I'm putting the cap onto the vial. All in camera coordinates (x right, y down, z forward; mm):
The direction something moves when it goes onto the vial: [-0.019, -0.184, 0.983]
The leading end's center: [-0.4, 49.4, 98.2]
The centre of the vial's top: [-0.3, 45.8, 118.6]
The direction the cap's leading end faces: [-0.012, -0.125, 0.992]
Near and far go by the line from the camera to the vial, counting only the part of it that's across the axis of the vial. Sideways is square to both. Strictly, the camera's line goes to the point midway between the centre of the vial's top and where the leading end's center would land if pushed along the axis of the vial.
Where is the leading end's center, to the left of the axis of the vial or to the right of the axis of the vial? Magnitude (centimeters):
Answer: left, 0.1 cm
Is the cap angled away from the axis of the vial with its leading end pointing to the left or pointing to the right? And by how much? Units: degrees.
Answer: 0°
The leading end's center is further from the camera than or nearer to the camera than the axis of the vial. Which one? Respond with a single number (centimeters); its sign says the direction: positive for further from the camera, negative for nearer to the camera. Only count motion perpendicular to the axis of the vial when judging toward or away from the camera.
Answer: 0.0
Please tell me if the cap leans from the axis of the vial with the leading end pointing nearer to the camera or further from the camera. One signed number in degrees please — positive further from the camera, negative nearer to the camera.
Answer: 3
